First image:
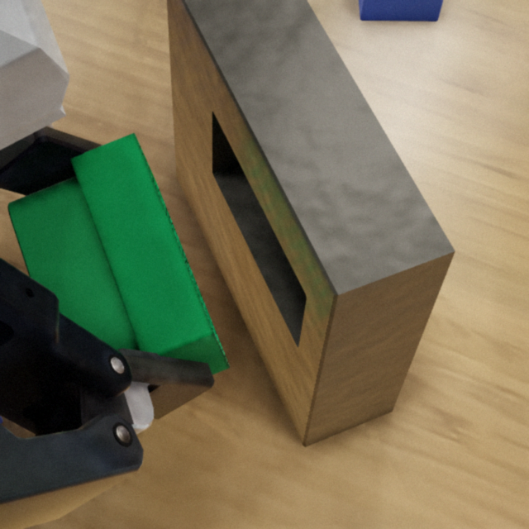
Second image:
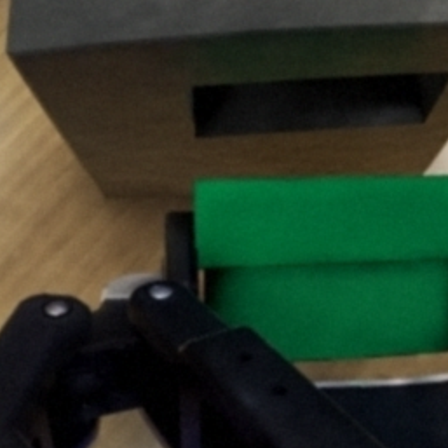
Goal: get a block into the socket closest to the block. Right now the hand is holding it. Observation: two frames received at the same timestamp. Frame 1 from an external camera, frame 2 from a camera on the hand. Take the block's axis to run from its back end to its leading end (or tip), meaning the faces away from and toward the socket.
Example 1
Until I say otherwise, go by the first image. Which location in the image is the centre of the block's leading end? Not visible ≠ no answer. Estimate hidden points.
(182, 250)
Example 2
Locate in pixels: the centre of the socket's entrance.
(255, 229)
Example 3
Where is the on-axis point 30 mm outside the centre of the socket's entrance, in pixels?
(154, 264)
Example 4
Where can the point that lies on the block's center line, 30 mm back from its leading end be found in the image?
(80, 292)
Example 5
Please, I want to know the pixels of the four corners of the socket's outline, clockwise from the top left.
(212, 109), (306, 296), (298, 348), (212, 173)
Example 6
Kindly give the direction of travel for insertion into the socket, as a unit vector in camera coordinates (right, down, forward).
[0.92, -0.33, 0.23]
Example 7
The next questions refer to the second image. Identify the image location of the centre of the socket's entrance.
(317, 106)
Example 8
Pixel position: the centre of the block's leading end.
(327, 186)
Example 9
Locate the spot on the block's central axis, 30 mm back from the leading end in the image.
(331, 312)
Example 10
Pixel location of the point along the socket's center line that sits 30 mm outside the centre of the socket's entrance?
(330, 221)
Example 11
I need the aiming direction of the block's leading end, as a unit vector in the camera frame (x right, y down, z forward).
[-0.02, -0.99, 0.13]
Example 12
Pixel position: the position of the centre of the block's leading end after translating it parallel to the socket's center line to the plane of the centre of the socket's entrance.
(317, 103)
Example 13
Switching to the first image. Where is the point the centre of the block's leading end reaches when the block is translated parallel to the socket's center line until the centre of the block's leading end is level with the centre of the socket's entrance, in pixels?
(255, 225)
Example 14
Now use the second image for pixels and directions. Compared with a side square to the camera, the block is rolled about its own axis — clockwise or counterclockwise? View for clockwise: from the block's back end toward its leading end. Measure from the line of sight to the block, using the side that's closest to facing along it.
clockwise
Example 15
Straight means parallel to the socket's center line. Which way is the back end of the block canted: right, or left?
It's canted left.
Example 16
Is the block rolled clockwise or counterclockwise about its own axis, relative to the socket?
clockwise
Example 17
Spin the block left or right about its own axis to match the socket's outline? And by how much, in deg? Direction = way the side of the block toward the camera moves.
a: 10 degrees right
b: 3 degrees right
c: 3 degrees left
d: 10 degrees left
c
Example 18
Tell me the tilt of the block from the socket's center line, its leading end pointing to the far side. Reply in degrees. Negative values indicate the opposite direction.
-10
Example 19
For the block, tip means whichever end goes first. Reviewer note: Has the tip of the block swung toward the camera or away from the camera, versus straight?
The tip has swung 10° toward the camera.
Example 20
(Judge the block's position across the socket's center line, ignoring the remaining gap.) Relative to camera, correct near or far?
Far
